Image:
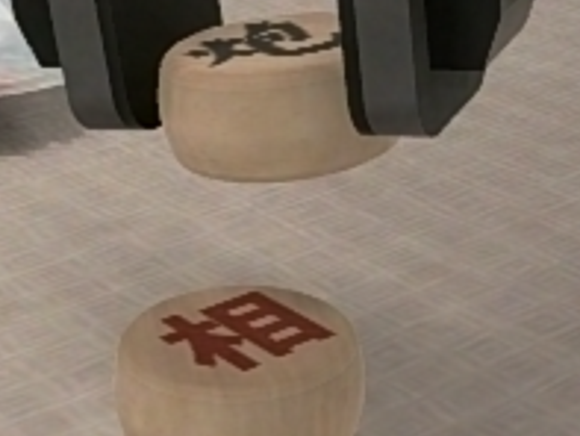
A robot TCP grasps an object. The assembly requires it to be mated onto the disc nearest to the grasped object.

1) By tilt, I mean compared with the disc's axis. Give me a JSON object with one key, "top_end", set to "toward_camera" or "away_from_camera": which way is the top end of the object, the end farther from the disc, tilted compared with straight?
{"top_end": "away_from_camera"}
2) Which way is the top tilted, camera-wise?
Away from the camera.
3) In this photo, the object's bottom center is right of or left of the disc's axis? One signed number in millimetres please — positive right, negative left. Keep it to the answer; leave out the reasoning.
5.7
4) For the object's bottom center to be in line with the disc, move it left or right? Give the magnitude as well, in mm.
left, 5.7 mm
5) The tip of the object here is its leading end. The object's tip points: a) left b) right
b
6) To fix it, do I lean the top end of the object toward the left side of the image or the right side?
Right side
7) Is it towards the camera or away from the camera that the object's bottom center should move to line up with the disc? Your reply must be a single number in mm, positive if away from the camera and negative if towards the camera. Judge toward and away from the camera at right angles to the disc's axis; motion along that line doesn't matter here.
-11.9
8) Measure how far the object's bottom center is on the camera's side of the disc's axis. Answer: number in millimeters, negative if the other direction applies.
-11.9
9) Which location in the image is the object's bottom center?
(290, 145)
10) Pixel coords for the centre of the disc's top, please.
(237, 331)
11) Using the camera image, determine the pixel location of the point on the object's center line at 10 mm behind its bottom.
(278, 49)
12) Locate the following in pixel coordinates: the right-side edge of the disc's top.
(358, 327)
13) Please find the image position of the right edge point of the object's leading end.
(407, 131)
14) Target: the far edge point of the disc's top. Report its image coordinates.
(238, 279)
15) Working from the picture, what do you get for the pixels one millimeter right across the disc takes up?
10.4
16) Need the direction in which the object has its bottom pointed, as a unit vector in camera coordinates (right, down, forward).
[0.11, 0.92, 0.39]
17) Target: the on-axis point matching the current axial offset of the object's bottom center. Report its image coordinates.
(232, 192)
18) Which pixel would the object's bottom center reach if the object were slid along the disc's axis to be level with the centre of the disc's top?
(293, 277)
